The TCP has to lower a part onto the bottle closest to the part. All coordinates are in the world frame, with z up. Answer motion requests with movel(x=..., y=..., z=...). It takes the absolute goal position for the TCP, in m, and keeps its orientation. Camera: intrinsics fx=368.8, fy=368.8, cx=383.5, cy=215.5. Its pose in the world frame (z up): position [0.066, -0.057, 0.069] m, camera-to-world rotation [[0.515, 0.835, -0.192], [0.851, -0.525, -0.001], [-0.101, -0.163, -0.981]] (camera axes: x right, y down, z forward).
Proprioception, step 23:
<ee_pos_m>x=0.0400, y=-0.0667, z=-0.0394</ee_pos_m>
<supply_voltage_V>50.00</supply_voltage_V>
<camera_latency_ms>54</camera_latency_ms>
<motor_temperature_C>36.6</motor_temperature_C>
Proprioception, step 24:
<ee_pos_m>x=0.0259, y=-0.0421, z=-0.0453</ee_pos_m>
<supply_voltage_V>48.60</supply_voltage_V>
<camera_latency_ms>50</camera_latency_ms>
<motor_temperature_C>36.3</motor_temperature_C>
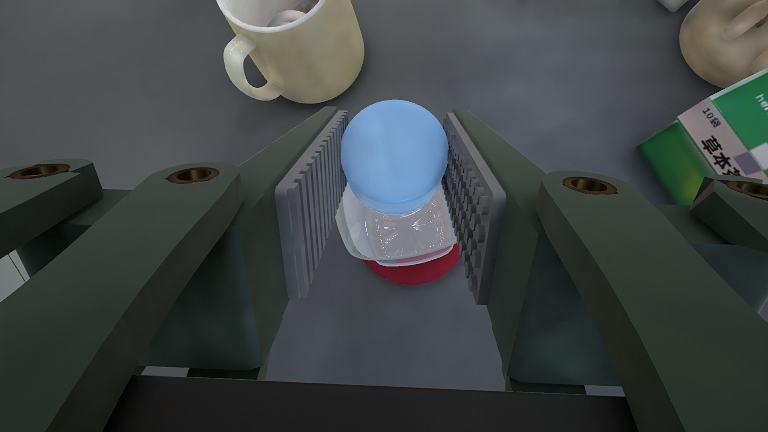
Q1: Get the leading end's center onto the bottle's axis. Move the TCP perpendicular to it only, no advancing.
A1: movel(x=0.0240, y=-0.0416, z=-0.0453)

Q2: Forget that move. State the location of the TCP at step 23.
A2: x=0.0400, y=-0.0667, z=-0.0394

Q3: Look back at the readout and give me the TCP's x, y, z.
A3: x=0.0259, y=-0.0421, z=-0.0453
